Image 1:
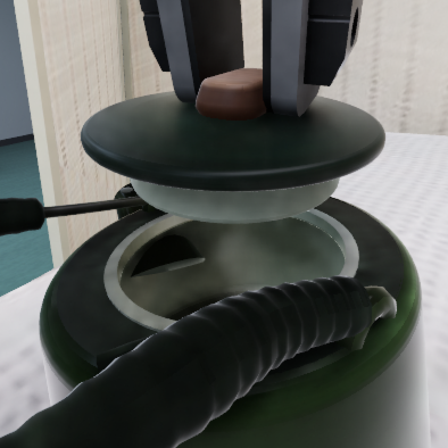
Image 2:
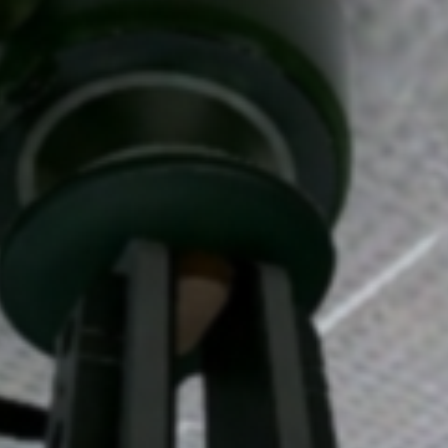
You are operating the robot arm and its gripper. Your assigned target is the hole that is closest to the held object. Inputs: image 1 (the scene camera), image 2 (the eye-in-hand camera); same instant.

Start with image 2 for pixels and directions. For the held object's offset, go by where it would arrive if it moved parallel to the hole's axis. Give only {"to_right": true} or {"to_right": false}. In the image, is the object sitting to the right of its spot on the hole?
{"to_right": true}
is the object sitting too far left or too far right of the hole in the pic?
too far right
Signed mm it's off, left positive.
-2.0 mm
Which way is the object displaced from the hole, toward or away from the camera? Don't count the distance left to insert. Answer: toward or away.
toward
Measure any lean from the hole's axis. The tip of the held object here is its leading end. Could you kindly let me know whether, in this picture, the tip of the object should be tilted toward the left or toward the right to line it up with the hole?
The tip should be tilted toward the right.
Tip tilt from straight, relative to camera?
5.8° toward the camera.
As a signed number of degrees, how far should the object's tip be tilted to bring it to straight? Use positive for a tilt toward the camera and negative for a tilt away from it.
-5.8°
